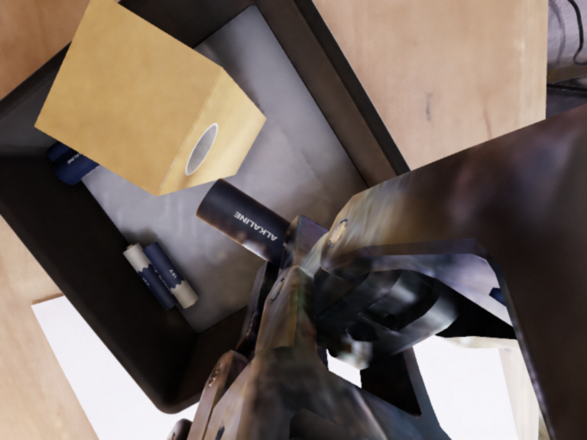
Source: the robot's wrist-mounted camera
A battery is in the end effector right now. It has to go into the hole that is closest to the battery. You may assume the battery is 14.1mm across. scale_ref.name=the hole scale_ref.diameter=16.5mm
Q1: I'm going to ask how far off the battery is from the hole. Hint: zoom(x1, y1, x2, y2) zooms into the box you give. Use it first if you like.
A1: zoom(130, 50, 330, 250)
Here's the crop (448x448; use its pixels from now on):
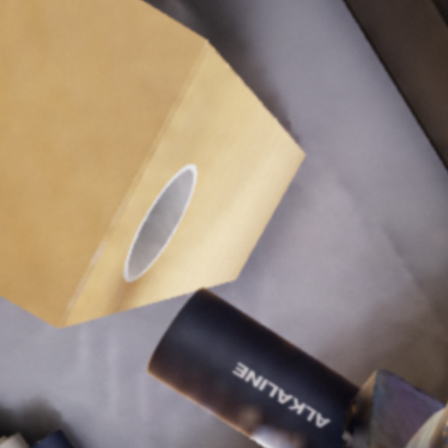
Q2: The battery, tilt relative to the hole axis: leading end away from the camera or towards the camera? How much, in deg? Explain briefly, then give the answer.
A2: If it were straight, the battery would be seen about 81° from end-on
It's seen about 83° from end-on
Its back end leans 83 - 81 = 2° away from the camera, so its leading end points towards the camera
Answer: towards, 2°
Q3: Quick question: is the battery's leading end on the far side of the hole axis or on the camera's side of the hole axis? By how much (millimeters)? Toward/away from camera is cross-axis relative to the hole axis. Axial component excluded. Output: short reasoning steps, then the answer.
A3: Leading end at [174, 328], hole at [161, 224]
Gap along the axis ≈ 8.4 mm
Pushed straight in, it lands at [120, 297]
Its miss has a component of 1.6 px away from the camera
Scale that way ≈ 1.8 px/mm
Offset = 1.6 / 1.8 = 0.9 mm
Answer: far side, 0.9 mm
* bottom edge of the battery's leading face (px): [146, 372]
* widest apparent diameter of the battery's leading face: 103 px
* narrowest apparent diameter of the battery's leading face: 13 px
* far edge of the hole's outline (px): [172, 233]
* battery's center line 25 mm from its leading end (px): [328, 426]
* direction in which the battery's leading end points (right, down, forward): [-0.84, -0.54, -0.11]
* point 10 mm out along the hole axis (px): [226, 262]
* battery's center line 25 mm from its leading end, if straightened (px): [332, 420]
